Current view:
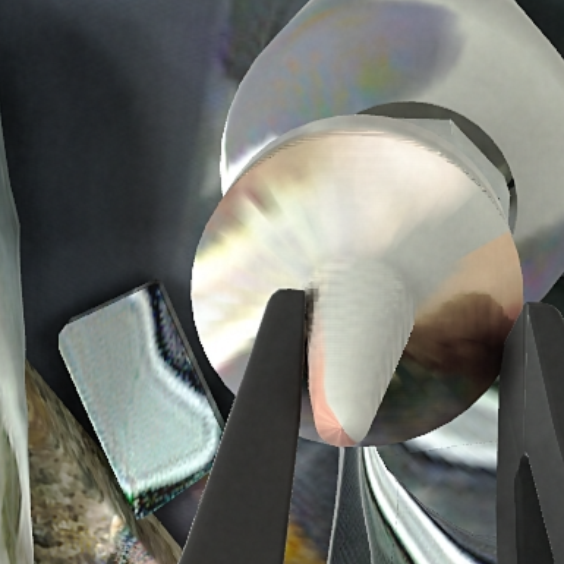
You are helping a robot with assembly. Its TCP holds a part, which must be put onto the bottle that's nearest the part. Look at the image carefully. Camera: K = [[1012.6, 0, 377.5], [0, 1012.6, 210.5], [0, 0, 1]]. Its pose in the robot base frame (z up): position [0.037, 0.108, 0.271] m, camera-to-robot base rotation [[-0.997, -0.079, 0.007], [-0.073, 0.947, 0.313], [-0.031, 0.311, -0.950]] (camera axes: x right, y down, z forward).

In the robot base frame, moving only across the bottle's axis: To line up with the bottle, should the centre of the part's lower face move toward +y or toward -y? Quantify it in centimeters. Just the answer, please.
0.4 cm +y
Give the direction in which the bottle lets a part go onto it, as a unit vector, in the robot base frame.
[0.00, 0.00, -1.00]
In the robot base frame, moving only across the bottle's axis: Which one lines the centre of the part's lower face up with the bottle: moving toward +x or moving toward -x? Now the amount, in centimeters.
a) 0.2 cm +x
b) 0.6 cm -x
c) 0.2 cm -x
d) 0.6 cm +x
b
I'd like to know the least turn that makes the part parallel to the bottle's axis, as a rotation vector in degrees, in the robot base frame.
[-1, 0, 0]
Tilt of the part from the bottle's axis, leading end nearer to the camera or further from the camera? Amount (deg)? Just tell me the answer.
1 degree further
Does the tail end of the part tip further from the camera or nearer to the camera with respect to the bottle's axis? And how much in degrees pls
1 degree nearer
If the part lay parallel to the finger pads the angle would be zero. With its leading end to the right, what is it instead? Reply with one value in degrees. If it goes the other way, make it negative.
5
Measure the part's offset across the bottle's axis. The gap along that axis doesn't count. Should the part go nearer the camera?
No
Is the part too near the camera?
Yes
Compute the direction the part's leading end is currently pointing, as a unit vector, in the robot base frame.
[0.01, 0.02, -1.00]
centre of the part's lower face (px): [361, 260]
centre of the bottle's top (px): [407, 232]
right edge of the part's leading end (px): [510, 270]
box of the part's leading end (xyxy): [212, 113, 511, 395]
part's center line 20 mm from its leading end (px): [353, 325]
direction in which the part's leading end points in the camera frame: [0.02, -0.29, 0.96]
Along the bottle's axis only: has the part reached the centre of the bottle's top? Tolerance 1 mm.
no
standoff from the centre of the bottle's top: 2.3 cm
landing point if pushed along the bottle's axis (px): [368, 203]
